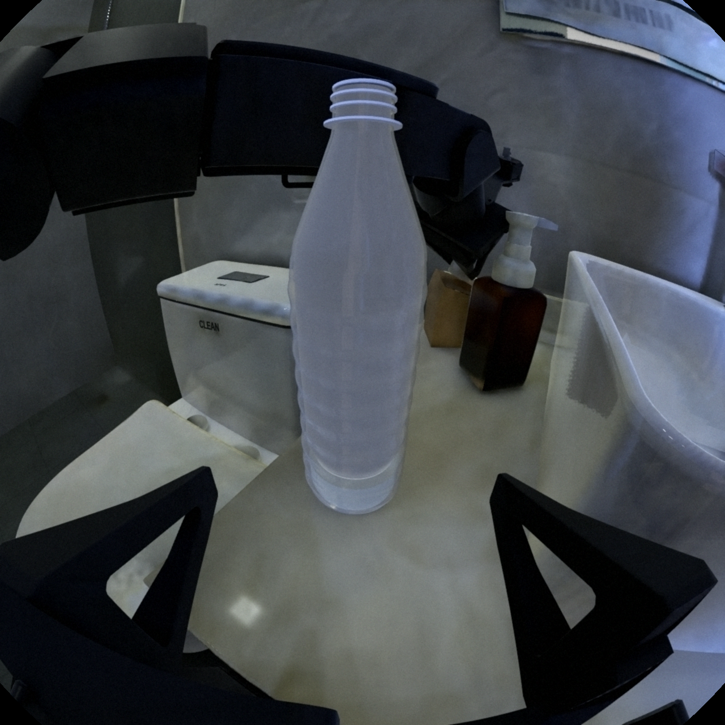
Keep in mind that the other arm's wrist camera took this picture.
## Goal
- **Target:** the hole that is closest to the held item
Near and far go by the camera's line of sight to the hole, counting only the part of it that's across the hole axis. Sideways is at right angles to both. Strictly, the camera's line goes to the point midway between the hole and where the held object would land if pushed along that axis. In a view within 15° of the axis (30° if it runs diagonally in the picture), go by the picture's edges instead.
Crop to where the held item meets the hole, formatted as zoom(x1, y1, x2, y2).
zoom(410, 230, 510, 330)
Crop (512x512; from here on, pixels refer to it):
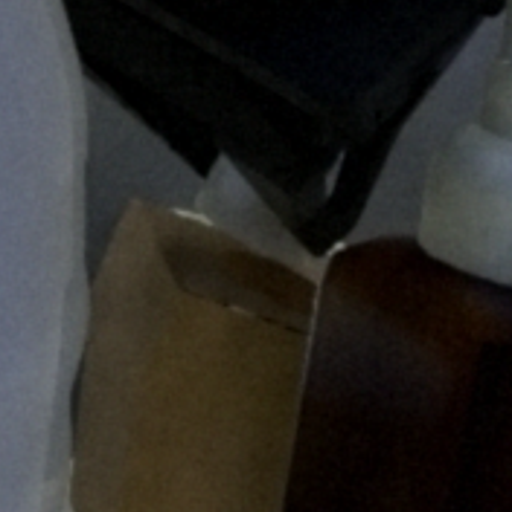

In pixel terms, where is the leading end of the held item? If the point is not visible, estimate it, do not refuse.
[250, 233]

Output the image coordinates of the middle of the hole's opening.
[285, 286]

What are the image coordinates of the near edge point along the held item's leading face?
[244, 243]

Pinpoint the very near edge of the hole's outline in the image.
[277, 304]

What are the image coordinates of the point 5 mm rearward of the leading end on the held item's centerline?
[259, 215]

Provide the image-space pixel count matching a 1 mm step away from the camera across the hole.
1.1

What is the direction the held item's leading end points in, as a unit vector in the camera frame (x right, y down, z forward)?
[-0.37, 0.77, 0.52]

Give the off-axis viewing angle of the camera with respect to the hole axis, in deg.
75°

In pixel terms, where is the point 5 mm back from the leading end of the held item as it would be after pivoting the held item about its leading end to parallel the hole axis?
[258, 215]

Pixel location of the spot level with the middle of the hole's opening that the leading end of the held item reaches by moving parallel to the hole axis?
[239, 256]

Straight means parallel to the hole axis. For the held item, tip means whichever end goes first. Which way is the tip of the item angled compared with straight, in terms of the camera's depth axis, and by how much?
Toward the camera, 4°

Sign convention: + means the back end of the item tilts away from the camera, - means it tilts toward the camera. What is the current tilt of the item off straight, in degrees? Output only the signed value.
+4

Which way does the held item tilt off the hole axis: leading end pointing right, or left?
left

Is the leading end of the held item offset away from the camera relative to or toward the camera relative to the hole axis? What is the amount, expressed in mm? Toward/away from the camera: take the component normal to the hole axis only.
Unclear from this view: somewhere between 1.0 mm toward and 11.0 mm away. I'd look again from closer, or from another side.
